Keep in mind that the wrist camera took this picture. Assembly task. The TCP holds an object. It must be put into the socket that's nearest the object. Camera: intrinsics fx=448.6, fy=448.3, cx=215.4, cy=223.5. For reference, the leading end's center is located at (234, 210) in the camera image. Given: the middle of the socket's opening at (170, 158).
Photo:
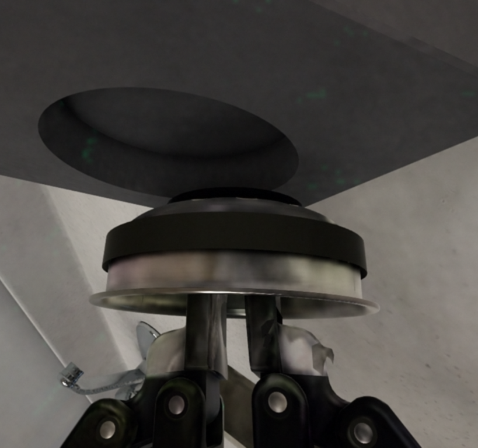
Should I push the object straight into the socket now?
Not yet. Swing the object's rear end 4 degrees left, pivoting on its leading end. Move the object 21 mm left and 2 mm closer to the camera. Then guide it straight in.
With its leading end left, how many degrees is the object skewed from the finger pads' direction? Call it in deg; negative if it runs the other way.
-3
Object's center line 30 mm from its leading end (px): (232, 308)
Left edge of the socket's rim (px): (43, 143)
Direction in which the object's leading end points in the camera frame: [0.03, -0.96, 0.27]
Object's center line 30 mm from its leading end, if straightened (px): (225, 307)
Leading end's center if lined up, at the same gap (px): (165, 200)
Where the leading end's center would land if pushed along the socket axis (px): (238, 168)
